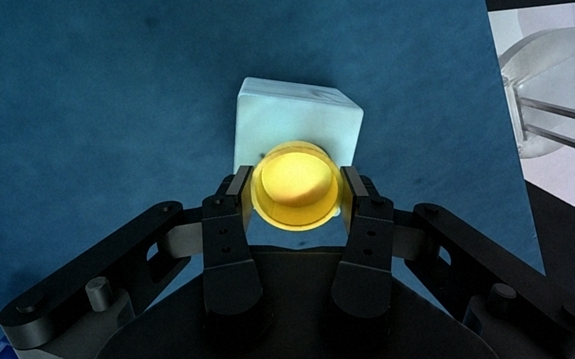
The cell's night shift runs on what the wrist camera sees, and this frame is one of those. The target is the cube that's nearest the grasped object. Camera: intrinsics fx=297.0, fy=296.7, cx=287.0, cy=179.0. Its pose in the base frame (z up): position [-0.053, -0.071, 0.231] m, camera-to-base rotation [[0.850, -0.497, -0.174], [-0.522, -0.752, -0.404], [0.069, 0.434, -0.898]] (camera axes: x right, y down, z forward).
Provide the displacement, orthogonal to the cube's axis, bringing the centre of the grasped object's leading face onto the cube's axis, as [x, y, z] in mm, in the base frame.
[1.7, 2.9, 0.0]
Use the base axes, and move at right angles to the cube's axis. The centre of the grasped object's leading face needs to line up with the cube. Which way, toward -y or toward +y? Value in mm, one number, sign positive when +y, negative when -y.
3
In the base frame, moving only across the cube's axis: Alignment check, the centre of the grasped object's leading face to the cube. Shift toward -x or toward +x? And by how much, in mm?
2 mm +x
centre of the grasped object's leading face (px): [296, 176]
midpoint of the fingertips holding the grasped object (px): [296, 186]
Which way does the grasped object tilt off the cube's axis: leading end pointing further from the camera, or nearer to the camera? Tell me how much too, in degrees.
1.7° further
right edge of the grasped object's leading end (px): [333, 168]
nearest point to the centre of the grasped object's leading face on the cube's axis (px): [296, 170]
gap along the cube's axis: 12 mm
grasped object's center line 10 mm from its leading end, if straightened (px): [298, 184]
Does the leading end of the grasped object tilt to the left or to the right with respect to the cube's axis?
right
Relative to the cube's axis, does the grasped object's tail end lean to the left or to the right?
left
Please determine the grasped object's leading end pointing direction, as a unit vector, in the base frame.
[0.08, -0.06, -1.00]
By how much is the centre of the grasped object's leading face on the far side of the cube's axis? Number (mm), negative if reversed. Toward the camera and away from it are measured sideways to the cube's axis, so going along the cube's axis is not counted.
3
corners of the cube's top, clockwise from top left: [238, 93], [365, 109], [339, 217], [231, 209]
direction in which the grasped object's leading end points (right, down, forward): [0.03, -0.43, 0.90]
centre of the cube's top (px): [294, 162]
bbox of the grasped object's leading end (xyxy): [259, 140, 334, 208]
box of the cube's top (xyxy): [231, 93, 365, 217]
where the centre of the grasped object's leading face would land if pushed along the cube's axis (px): [294, 167]
